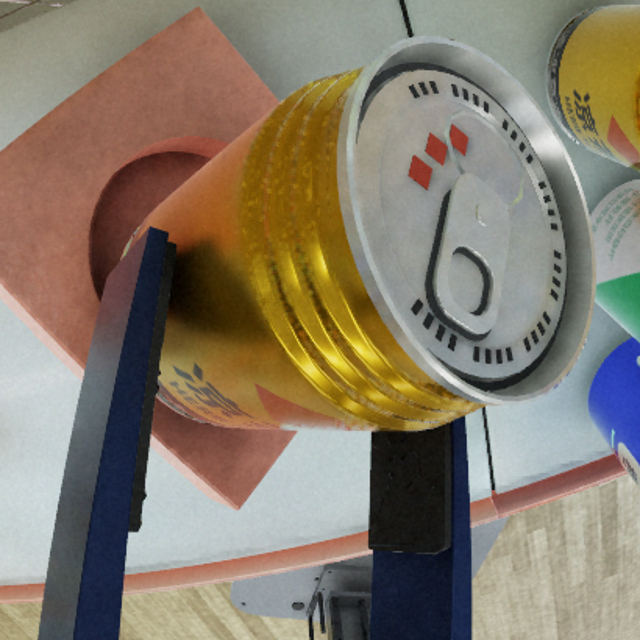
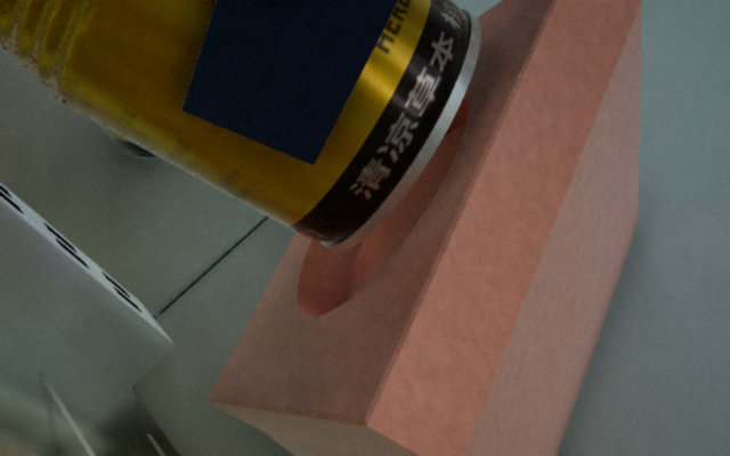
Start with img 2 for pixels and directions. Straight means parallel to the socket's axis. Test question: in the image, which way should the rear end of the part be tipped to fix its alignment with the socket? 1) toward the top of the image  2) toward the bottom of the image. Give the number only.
1

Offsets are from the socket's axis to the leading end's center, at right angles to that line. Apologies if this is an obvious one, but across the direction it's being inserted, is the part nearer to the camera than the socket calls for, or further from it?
nearer

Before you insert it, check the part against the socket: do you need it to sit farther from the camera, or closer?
Farther

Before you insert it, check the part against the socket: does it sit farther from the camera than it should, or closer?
Closer

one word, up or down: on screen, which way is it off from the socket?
up
